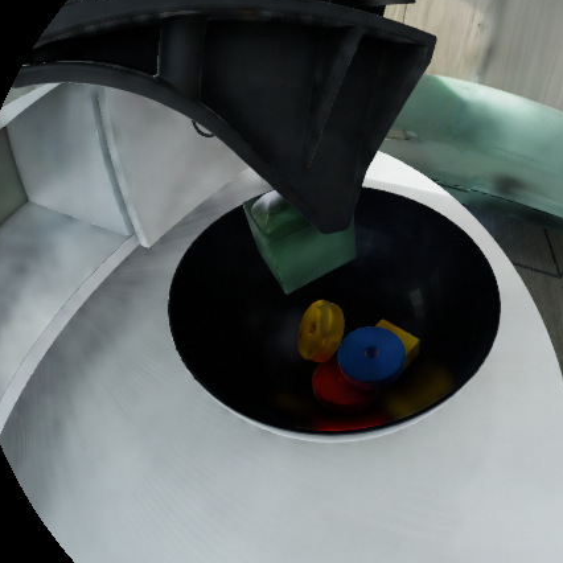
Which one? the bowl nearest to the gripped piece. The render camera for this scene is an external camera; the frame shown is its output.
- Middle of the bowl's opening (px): (333, 260)
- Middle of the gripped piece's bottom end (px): (304, 253)
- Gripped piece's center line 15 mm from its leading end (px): (299, 230)
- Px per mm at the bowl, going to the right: 2.0
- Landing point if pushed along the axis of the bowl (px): (305, 259)

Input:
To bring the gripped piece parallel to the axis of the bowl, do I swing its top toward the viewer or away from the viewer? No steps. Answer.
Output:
Away

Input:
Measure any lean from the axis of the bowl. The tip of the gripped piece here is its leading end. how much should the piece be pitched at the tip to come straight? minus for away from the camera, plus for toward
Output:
+5°

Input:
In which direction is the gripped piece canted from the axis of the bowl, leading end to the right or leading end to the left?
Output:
Right

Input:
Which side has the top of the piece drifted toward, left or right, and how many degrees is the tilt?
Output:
Left, 6°

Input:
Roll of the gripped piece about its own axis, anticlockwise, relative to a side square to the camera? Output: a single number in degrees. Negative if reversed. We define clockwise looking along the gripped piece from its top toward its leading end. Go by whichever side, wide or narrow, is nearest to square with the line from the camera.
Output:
18
